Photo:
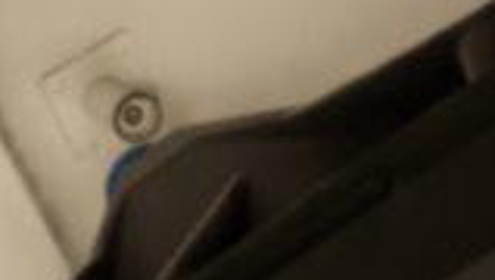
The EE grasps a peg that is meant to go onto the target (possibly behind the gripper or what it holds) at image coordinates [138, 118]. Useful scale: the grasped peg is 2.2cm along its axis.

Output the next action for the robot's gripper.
Swing the peg's back end 4.9° to the right, pivoting on its leading end. Move the peg 3.9 mm to the right and 7.5 mm toward the top of the picture. Then guide it straight on.
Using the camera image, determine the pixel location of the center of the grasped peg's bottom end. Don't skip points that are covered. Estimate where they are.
(149, 188)
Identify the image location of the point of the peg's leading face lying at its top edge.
(149, 141)
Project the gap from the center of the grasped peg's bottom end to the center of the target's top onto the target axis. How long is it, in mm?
13.5 mm
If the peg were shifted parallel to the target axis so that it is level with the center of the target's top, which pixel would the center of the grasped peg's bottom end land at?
(116, 165)
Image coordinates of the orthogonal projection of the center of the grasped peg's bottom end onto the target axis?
(172, 138)
